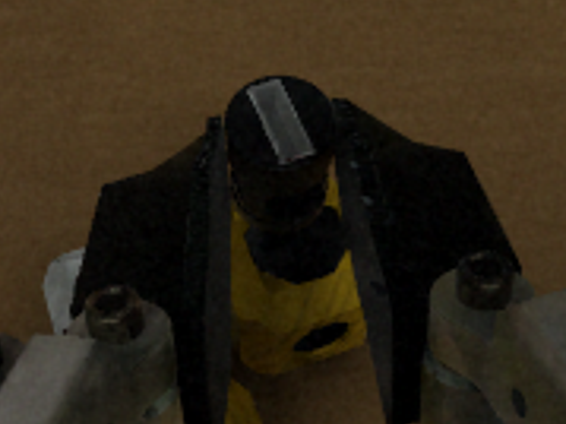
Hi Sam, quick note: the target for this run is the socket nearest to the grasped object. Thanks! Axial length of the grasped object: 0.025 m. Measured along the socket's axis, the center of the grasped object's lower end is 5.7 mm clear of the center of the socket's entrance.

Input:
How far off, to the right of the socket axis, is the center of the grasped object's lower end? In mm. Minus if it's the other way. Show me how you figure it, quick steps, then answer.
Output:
Lower end at (278, 194), socket at (297, 237)
Gap along the axis ≈ 5.7 mm
Pushed straight in, it lands at (278, 212)
Its miss has a component of 21.1 px left
Scale that way ≈ 5.49 px/mm
Offset = 21.1 / 5.49 = 3.8 mm
Answer: -3.8

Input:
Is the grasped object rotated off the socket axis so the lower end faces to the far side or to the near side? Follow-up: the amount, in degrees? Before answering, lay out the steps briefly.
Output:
If it were straight, the grasped object would be seen about 35° from end-on
It's seen about 26° from end-on
Its upper end leans 35 - 26 = 9° to the near side, so its lower end points to the far side
Answer: 9° to the far side

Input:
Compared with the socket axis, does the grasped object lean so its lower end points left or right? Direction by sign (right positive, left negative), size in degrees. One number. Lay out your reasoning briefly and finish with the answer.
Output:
Lower end at (278, 194)
20 mm back along its center line: (279, 137)
If it were straight, that would be at (281, 121)
The difference has a component of 0.7 px left
At about 6.32 px/mm, that's 0.7 / 6.32 = 0.1 mm
Its upper end leans asin(0.1 / 20) = 0° that way
Answer: 0

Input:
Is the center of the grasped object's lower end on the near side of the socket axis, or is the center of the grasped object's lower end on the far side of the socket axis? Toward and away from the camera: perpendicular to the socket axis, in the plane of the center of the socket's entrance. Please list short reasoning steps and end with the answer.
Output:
Lower end at (278, 194), socket at (297, 237)
Gap along the axis ≈ 5.7 mm
Pushed straight in, it lands at (278, 212)
Its miss has a component of 24.0 px to the far side
Scale that way ≈ 4.61 px/mm
Offset = 24.0 / 4.61 = 5.2 mm
Answer: far side

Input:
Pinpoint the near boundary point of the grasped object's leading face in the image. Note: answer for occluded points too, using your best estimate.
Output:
(275, 236)

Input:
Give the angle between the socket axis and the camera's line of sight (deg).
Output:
32
